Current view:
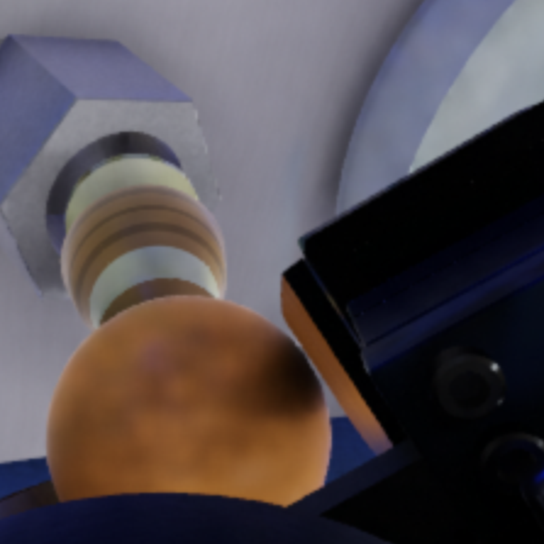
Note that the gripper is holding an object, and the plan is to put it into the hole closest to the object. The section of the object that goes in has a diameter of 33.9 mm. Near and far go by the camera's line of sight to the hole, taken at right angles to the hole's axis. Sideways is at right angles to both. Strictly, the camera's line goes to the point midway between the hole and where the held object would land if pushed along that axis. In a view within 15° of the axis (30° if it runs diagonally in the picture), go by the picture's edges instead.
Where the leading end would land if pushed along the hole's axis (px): [118, 203]
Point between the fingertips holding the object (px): [193, 430]
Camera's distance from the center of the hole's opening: 24.9 cm
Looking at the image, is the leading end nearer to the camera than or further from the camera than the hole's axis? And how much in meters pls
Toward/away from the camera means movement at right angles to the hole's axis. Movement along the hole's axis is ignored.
0.0003 m further
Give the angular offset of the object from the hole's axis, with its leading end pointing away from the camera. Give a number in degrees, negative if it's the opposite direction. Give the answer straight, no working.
16.3
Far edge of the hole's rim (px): [157, 245]
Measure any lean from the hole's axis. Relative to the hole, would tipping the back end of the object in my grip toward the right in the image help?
Yes
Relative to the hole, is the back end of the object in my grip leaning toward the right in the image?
No
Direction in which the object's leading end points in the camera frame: [-0.15, -0.53, 0.83]
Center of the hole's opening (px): [116, 203]
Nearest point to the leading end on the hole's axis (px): [130, 217]
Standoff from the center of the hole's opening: 0.0071 m
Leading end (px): [132, 217]
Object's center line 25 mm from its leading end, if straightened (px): [186, 272]
